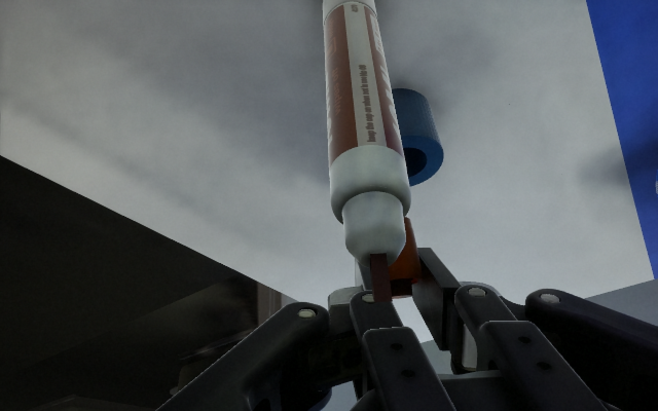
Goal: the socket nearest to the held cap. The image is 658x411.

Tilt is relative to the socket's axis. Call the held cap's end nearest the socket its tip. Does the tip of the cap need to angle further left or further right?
Further left
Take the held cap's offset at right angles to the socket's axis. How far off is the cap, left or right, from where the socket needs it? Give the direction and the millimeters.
9.1 mm left
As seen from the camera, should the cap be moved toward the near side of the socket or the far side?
near
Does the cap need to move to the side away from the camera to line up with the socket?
No
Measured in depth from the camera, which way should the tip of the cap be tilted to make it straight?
Away from the camera
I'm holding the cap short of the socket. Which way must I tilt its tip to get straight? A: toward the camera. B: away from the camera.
B
